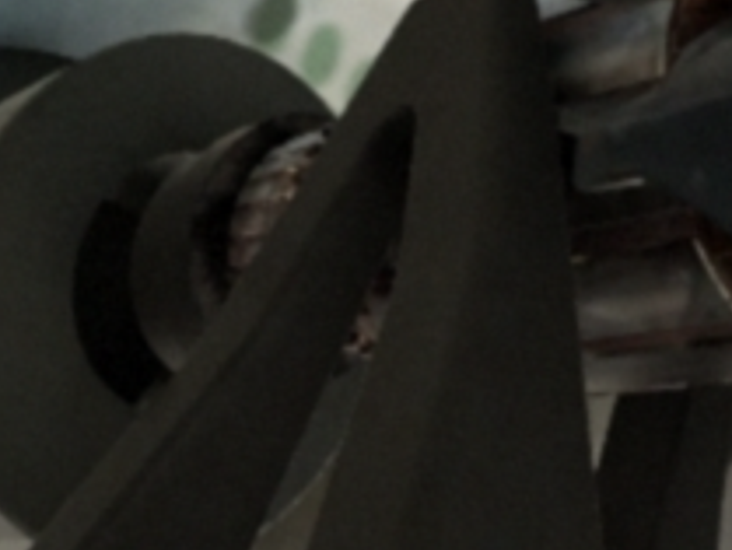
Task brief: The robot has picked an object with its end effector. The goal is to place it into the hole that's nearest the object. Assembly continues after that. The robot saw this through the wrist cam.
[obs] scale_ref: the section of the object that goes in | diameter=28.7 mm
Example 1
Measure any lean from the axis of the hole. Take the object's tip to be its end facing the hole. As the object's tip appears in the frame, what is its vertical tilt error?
Tip tilted up
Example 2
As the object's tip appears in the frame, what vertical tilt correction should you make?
Tip tilted down
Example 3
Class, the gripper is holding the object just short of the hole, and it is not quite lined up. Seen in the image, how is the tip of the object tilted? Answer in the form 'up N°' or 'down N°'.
up 2°
